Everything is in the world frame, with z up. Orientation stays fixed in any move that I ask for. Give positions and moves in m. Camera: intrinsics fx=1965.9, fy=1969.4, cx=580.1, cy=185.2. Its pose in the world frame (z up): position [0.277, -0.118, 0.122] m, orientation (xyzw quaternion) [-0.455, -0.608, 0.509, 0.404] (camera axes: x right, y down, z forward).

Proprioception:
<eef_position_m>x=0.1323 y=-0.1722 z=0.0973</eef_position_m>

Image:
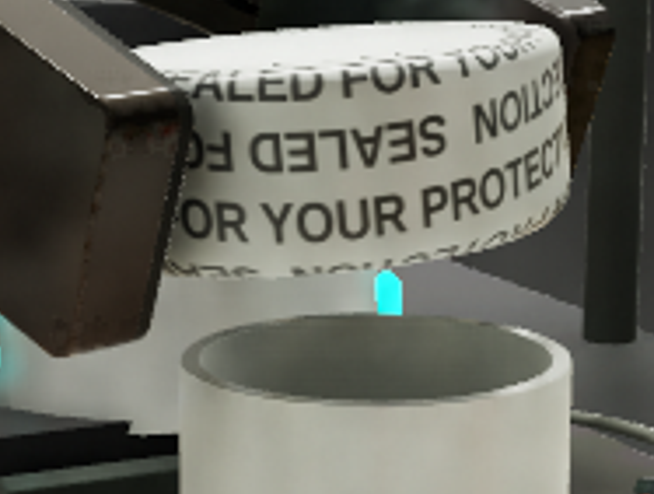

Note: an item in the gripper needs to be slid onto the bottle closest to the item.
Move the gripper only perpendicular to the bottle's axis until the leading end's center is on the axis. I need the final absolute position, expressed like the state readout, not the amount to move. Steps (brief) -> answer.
Now at x=0.1323 y=-0.1722 z=0.0973
Move by x=-0.0006 y=0.0040 z=0.0000
x: 0.1323 - 0.0006 = 0.1317
y: -0.1722 + 0.0040 = -0.1682
z: 0.0973 + 0.0000 = 0.0973
Final answer: x=0.1317 y=-0.1682 z=0.0973
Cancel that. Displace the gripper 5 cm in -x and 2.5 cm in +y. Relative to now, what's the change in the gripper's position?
x=-0.0500 y=0.0250 z=0.0000
